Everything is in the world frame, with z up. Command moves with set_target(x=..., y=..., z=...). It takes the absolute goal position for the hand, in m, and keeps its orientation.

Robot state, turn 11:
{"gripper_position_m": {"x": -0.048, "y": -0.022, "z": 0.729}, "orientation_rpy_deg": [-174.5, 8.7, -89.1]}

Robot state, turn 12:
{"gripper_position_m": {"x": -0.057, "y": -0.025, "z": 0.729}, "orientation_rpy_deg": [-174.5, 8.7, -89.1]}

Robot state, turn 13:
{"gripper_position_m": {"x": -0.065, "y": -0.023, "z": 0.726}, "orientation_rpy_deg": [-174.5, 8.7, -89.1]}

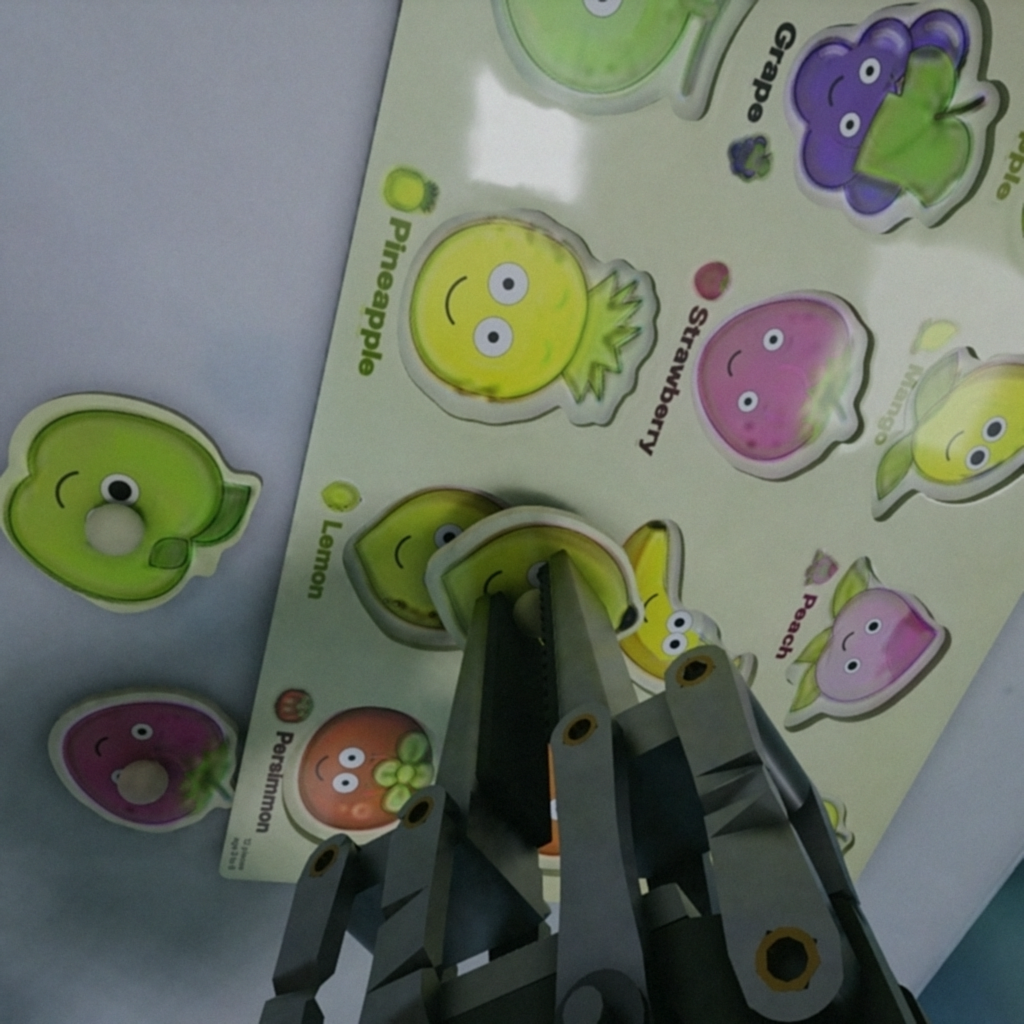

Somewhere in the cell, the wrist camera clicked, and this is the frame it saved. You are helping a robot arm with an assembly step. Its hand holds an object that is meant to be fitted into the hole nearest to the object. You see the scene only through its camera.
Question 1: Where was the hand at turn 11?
{"x": -0.048, "y": -0.022, "z": 0.729}

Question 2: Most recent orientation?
[-174.5, 8.7, -89.1]
